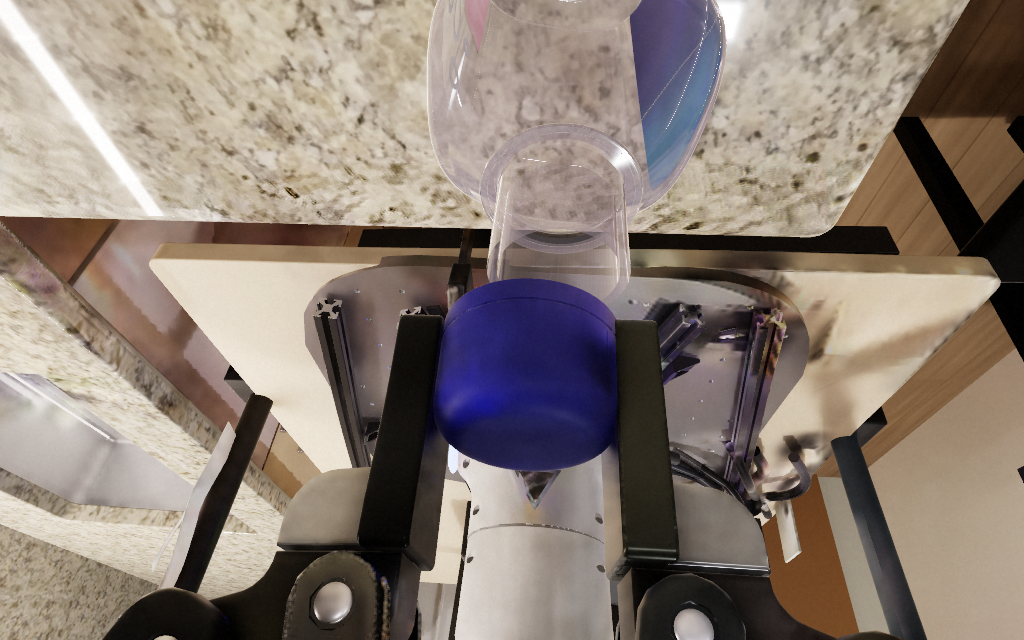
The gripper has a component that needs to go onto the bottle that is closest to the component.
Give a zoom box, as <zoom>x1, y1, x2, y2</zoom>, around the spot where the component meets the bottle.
<zoom>280, 130, 660, 510</zoom>
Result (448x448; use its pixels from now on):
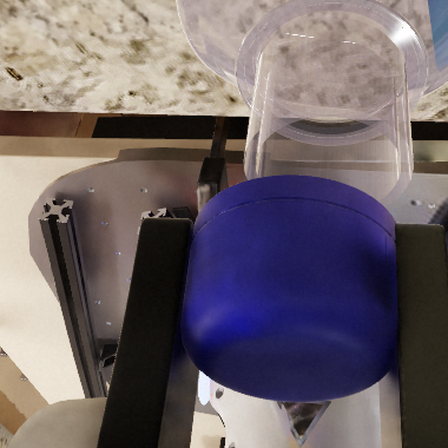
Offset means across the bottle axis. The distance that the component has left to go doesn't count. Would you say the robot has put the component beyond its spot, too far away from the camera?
Yes
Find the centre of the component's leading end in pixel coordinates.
(296, 241)
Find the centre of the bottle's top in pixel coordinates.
(327, 170)
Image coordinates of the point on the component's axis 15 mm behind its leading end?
(290, 331)
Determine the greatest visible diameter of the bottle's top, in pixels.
170 px
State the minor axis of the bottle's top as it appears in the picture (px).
113 px
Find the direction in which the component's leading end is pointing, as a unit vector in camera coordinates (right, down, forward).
[0.07, -0.80, 0.60]
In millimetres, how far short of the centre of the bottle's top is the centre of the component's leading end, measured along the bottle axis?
9 mm
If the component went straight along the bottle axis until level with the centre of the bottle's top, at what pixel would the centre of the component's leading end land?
(299, 194)
